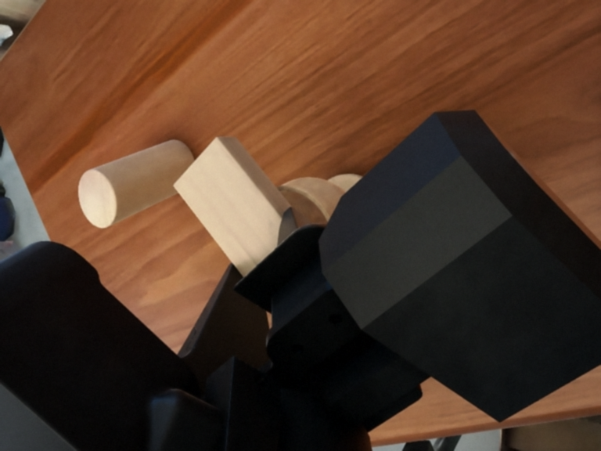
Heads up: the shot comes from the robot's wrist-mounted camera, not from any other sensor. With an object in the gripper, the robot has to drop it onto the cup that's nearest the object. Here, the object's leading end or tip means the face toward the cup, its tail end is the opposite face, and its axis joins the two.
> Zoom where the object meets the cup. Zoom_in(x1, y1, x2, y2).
zoom_in(70, 40, 410, 380)
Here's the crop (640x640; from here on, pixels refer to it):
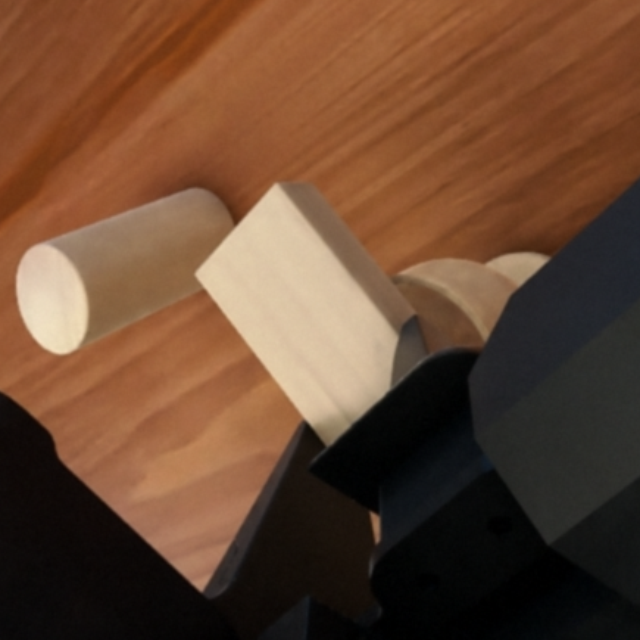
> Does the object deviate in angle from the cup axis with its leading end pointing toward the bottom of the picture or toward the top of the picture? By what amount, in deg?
0°
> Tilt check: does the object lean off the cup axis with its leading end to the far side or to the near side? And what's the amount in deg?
far side, 10°
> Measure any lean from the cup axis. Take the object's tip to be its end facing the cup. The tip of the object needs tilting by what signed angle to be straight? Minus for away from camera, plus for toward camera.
+10°
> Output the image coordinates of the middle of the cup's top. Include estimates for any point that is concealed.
(411, 379)
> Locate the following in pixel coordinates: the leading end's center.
(394, 382)
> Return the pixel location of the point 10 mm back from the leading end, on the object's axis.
(373, 391)
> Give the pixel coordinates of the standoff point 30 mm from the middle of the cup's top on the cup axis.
(325, 415)
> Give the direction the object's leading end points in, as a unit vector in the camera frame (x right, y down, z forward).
[0.40, -0.15, 0.90]
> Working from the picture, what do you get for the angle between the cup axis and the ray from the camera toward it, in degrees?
37°
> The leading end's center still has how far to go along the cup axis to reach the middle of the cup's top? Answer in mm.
6.3 mm
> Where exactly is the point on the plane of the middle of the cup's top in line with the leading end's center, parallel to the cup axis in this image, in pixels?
(411, 376)
